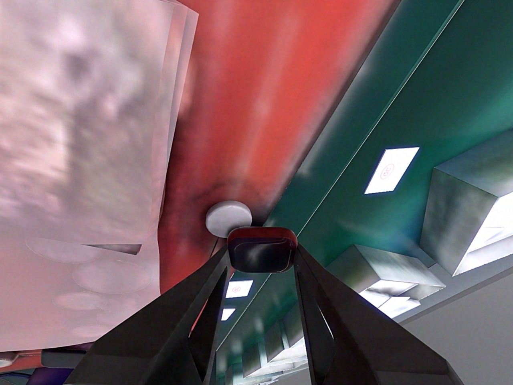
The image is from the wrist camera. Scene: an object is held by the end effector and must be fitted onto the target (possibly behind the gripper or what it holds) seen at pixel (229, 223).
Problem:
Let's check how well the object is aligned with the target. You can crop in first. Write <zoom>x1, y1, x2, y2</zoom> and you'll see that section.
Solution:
<zoom>120, 160, 300, 340</zoom>
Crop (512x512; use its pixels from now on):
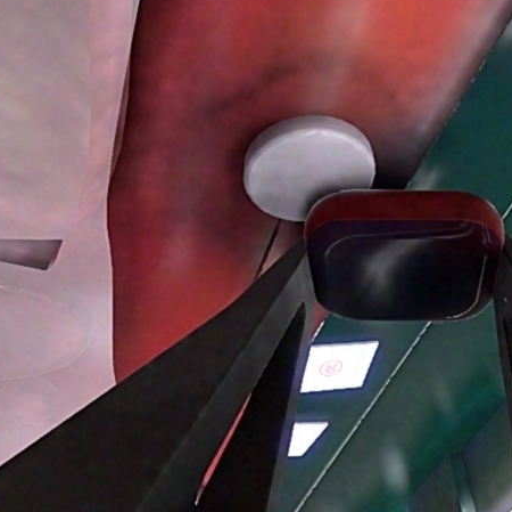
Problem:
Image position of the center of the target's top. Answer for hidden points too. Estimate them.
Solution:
(311, 180)
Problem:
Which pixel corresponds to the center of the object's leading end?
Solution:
(403, 237)
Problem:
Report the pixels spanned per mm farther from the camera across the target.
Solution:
3.1
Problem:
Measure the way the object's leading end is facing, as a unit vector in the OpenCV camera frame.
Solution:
[0.02, -0.58, 0.81]
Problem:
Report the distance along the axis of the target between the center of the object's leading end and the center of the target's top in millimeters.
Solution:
7.4 mm
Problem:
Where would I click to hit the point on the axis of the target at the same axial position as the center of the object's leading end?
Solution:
(312, 205)
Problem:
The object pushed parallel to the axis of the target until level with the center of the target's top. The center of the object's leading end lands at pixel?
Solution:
(397, 212)
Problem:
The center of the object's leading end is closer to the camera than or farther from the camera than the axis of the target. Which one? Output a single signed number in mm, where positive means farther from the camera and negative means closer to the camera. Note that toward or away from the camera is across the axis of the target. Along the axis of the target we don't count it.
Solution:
17.1
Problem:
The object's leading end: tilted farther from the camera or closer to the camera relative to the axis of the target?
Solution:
farther
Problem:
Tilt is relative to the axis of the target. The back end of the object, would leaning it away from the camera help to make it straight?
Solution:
Yes
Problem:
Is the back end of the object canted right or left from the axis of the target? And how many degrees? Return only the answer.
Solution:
left, 11.3 deg
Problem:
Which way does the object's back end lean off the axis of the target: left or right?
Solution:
left
